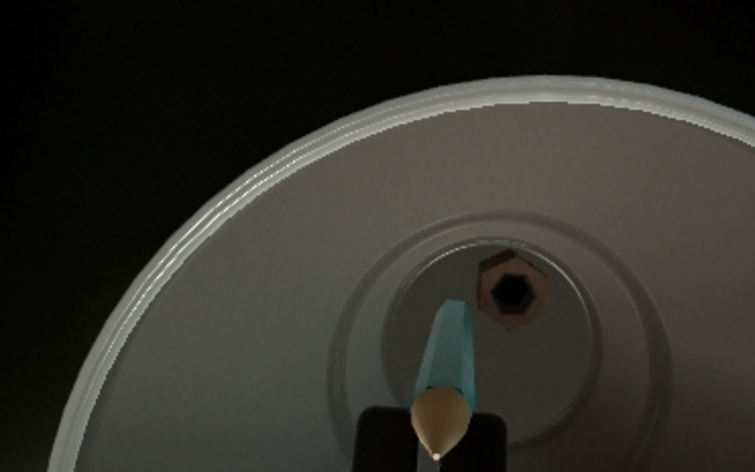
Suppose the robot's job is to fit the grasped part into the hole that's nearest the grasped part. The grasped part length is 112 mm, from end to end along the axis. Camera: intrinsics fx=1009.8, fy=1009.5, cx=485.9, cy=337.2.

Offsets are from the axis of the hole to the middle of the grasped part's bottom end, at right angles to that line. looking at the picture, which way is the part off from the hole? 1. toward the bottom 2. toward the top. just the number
1

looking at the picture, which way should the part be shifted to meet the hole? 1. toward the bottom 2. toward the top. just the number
2

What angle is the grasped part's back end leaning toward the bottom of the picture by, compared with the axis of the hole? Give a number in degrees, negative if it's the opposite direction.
1

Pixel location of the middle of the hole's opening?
(513, 294)

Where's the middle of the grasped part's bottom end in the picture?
(453, 315)

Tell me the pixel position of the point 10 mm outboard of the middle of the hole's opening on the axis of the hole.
(516, 298)

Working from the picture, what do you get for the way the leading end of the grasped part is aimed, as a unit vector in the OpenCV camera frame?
[-0.03, -0.16, 0.99]

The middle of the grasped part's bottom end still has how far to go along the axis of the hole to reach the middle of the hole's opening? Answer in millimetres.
Unclear when looking along the axis: probably 28 to 53 mm. A look from the side would settle it.

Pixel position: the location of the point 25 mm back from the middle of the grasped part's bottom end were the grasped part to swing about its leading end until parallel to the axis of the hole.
(453, 332)

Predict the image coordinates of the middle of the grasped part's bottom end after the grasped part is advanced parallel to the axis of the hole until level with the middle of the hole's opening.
(454, 299)

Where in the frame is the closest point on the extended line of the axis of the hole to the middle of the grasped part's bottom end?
(522, 309)
